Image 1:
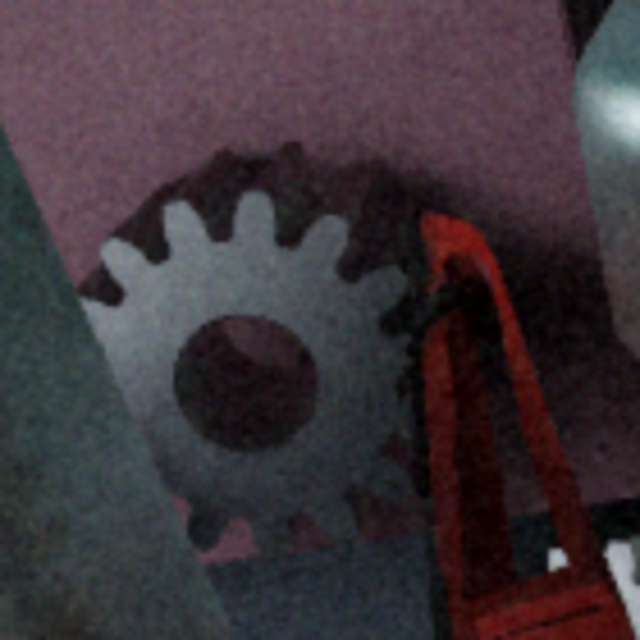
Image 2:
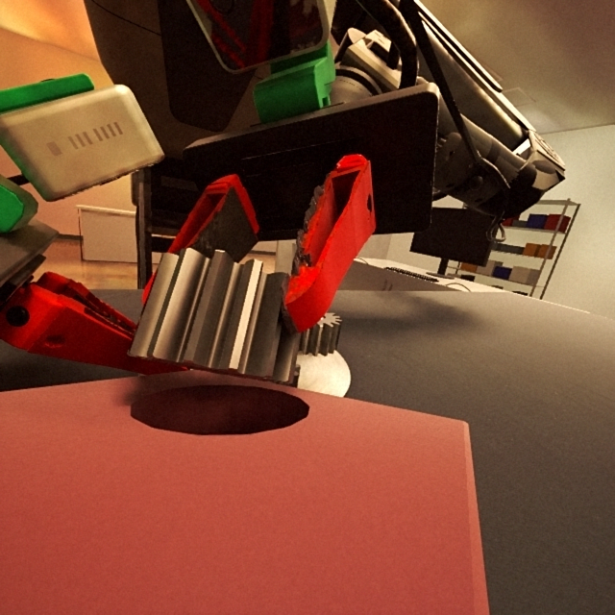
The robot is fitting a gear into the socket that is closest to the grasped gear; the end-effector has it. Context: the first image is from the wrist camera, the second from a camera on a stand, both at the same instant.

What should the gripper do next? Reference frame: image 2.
Tilt the gear's back end 8 deg to the left and 12 deg toward the viewer, pivoting on its leading end. Move the gear 3.9 mm to the right and 2.1 mm toward the viewer. Then guide it straight in.
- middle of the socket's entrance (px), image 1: [267, 320]
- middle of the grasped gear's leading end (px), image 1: [282, 310]
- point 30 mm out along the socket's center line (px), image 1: [197, 344]
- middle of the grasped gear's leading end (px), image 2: [214, 371]
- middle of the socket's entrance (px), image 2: [226, 402]
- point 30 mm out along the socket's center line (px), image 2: [237, 290]
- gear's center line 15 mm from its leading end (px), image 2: [228, 318]
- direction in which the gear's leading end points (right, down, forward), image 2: [-0.16, 0.94, -0.30]
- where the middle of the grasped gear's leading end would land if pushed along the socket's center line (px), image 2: [211, 400]
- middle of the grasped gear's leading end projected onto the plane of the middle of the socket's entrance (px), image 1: [297, 305]
